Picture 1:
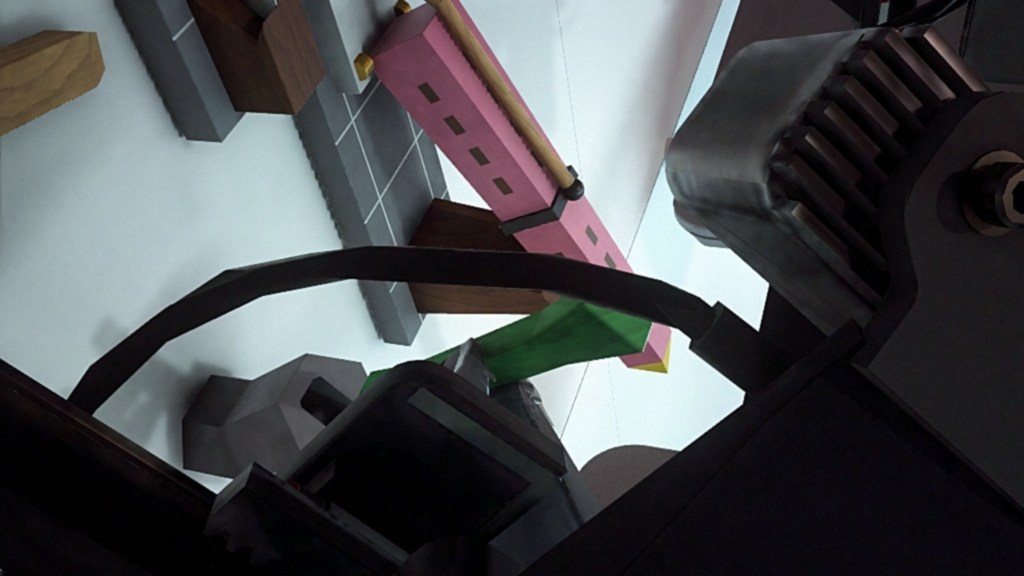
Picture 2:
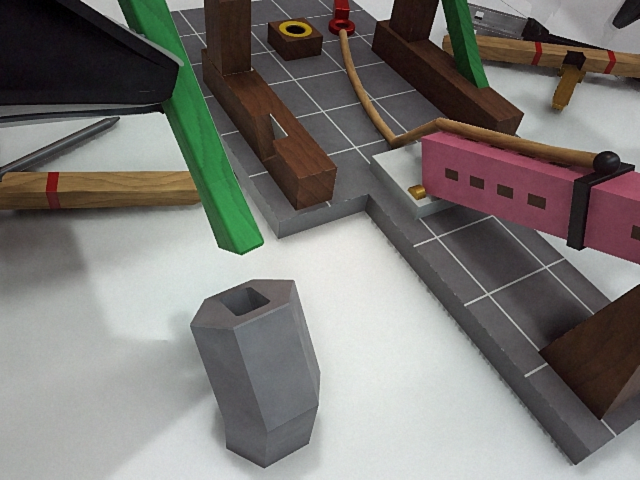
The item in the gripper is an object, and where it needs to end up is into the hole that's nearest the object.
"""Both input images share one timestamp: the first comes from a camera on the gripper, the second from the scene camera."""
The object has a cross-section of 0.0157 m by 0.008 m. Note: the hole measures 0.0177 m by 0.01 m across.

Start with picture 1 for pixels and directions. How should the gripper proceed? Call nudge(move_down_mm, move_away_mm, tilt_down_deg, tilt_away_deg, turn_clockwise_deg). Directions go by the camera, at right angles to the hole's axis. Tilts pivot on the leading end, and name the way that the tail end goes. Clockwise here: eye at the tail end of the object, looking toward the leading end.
nudge(-2.8, -5.1, 0, 5, 3)
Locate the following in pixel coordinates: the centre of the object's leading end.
[388, 400]
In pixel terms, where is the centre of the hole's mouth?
[334, 409]
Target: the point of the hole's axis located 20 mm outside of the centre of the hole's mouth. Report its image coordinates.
[377, 392]
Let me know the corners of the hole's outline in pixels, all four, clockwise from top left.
[316, 373], [369, 414], [351, 446], [297, 404]
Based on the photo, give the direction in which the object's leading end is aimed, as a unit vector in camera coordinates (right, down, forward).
[-0.58, 0.27, 0.77]
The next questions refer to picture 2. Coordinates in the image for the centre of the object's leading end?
[242, 247]
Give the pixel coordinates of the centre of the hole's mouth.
[243, 300]
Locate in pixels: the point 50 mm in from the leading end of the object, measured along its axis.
[163, 53]
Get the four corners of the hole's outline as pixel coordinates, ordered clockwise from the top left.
[217, 299], [249, 286], [272, 302], [237, 317]
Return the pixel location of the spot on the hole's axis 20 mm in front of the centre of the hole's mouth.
[222, 233]
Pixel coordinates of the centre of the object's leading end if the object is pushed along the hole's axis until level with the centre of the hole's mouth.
[259, 302]
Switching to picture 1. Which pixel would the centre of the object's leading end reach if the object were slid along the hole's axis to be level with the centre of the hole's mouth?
[354, 413]
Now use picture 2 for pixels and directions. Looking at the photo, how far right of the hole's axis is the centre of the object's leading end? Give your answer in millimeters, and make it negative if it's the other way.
4
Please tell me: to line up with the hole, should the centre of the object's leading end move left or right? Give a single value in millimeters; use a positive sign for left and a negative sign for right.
4
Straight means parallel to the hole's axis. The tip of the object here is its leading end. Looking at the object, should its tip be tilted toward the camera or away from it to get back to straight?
away
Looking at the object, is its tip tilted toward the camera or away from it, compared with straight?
toward
